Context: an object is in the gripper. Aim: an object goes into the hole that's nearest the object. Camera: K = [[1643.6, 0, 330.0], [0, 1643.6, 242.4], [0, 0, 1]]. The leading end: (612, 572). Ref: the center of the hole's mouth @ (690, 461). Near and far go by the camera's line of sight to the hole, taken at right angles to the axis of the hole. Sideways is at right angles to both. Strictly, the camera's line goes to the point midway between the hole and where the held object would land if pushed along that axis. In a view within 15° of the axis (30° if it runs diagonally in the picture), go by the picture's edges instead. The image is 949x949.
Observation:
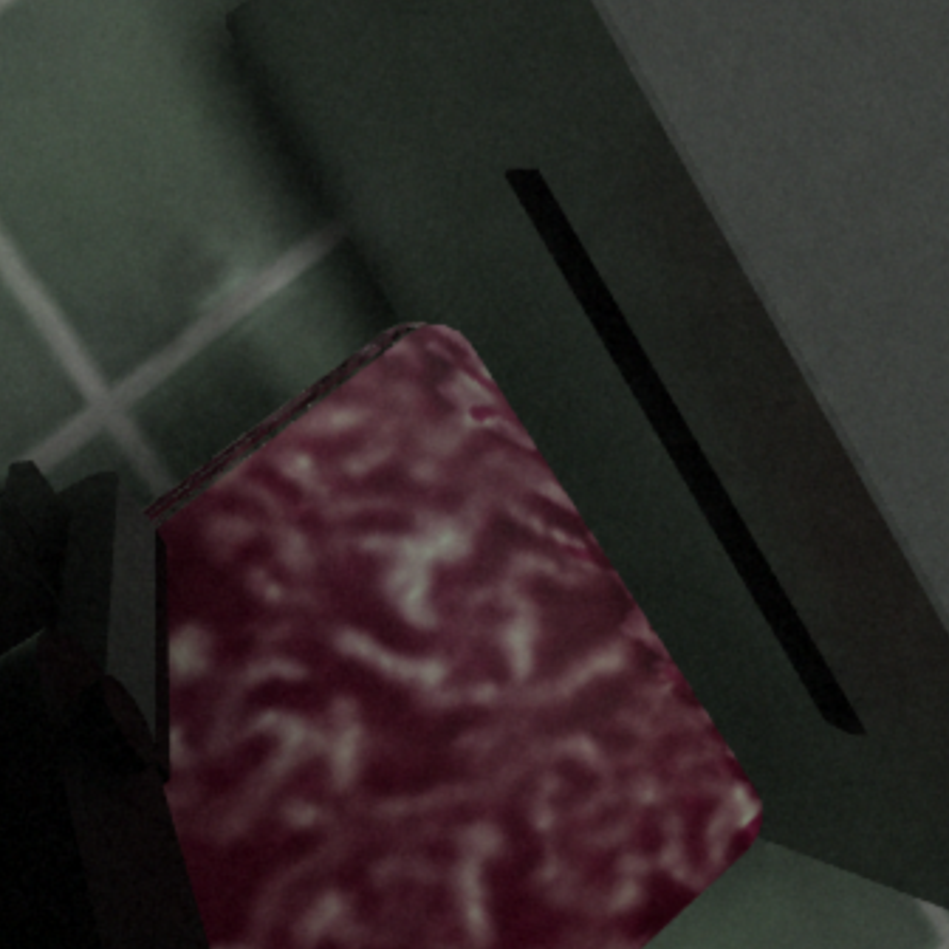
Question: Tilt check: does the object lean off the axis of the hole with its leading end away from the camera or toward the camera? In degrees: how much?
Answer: 9.0° toward

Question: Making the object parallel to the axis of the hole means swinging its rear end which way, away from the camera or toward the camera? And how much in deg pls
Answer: 9.0° toward

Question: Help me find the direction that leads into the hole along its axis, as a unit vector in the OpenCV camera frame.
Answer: [0.74, -0.54, 0.40]

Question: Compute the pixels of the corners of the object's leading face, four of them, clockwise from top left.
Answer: (442, 311), (461, 316), (768, 810), (743, 793)

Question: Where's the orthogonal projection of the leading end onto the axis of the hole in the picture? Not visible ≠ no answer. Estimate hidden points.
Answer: (611, 532)

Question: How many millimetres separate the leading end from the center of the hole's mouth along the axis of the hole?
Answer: 10.1 mm

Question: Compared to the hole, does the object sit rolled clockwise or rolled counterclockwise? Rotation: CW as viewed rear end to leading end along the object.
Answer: clockwise

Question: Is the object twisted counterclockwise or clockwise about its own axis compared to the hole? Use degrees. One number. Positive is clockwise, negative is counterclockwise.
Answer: 2.8

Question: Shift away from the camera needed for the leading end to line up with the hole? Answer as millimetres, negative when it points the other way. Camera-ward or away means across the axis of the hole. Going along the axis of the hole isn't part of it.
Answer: -5.4

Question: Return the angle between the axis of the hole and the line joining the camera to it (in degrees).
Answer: 61.9

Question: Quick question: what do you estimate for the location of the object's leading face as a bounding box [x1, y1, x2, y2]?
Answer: [442, 311, 768, 810]

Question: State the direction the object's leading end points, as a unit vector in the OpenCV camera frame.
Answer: [0.79, -0.57, 0.24]

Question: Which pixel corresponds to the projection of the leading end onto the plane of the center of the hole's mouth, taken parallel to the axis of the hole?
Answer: (689, 501)

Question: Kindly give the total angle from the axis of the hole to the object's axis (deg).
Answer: 9.4
